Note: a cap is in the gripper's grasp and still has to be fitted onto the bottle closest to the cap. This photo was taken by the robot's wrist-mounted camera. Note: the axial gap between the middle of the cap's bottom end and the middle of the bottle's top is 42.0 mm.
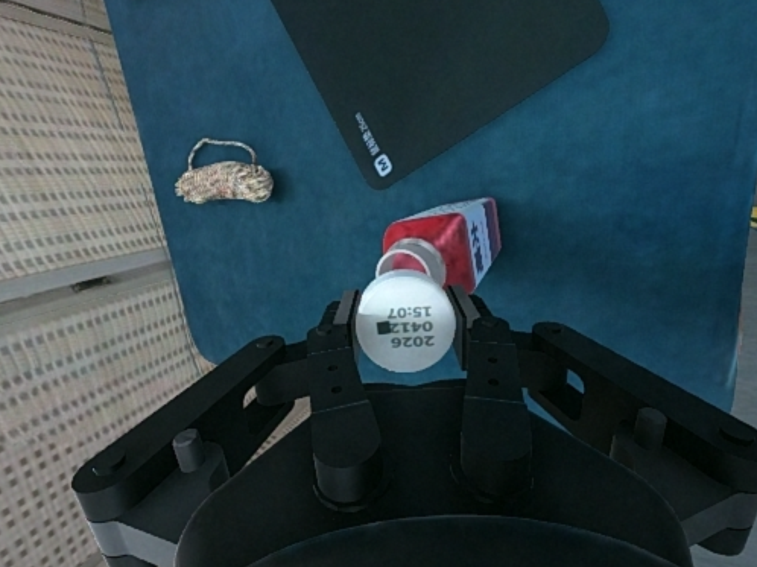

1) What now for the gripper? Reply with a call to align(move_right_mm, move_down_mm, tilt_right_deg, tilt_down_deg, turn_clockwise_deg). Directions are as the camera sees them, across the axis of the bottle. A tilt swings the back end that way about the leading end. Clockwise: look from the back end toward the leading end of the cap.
align(-18.1, -1.3, -24, 8, 0)
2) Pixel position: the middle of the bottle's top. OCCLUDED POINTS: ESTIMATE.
(402, 278)
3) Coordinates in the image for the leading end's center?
(404, 314)
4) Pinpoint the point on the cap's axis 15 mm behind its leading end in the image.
(405, 325)
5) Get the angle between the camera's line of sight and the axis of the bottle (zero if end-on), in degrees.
28°
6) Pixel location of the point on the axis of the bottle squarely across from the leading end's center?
(367, 304)
